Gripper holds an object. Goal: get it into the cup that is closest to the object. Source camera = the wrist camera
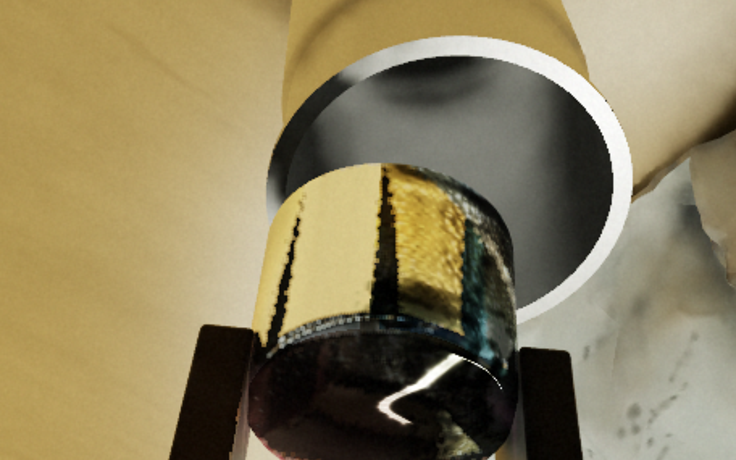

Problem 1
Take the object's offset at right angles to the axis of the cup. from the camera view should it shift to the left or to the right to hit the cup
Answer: to the right

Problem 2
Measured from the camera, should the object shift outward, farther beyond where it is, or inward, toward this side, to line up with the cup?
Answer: Inward

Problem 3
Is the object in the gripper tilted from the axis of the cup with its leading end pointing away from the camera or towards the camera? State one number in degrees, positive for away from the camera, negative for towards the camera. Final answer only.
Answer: -8

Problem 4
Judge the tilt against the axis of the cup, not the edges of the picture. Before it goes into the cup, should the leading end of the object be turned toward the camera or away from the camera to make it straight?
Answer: away

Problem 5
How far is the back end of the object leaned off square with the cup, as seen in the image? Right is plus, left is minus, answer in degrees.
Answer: -6°

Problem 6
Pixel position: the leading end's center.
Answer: (391, 253)

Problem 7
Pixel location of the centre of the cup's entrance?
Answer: (451, 201)

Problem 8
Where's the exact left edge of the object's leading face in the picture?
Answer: (269, 257)

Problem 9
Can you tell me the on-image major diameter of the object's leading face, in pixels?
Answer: 246

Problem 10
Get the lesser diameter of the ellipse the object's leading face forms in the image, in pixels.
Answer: 170

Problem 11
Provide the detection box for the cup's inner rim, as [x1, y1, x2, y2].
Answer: [287, 54, 613, 322]

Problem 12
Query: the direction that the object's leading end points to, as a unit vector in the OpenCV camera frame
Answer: [-0.01, -0.72, 0.69]

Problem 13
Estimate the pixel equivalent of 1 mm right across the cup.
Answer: 6.3

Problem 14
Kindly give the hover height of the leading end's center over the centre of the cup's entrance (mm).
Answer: 9

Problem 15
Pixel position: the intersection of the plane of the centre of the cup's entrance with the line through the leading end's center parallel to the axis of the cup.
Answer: (388, 219)

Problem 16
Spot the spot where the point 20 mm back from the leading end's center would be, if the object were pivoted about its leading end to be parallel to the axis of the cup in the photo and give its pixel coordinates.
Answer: (397, 342)

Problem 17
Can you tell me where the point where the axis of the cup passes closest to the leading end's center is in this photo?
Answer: (456, 234)

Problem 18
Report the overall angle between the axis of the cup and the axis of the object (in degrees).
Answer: 10
